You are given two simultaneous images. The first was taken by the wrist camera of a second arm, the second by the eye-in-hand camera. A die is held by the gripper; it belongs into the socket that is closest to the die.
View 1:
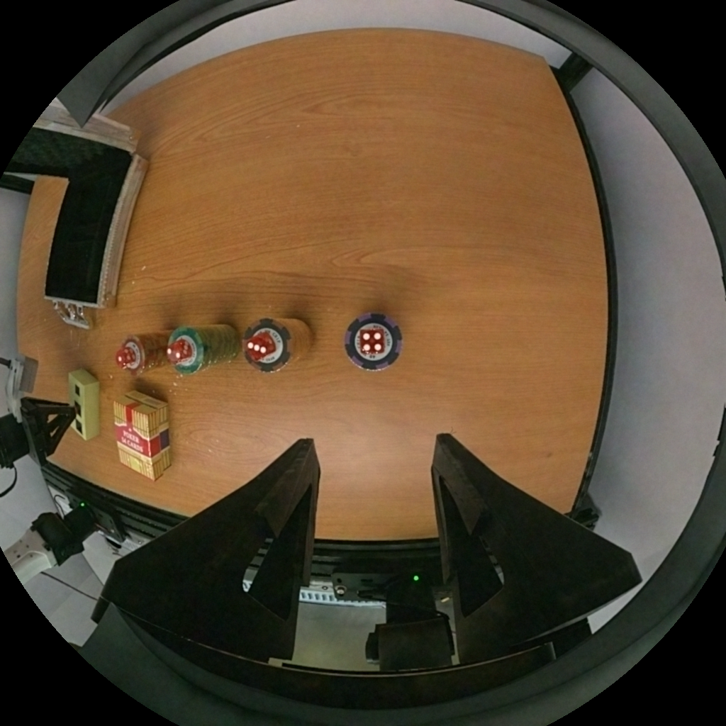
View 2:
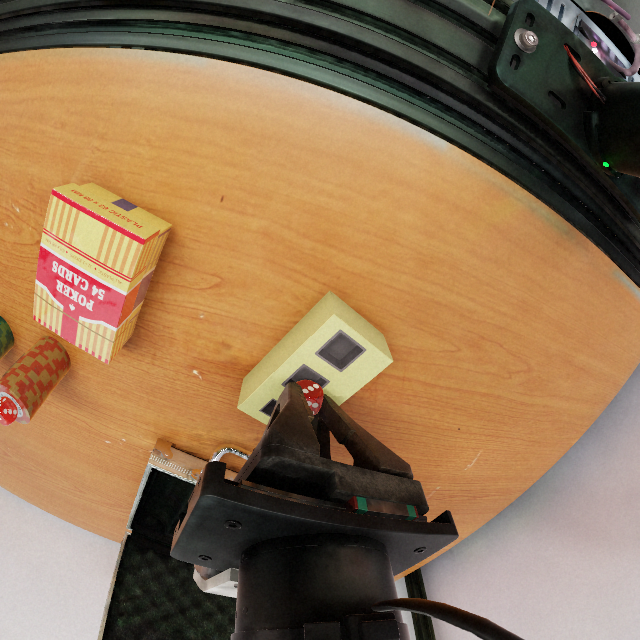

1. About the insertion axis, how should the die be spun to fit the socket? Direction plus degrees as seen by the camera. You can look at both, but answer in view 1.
CW 21°
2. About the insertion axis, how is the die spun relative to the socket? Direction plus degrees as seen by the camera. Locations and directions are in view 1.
CCW 21°
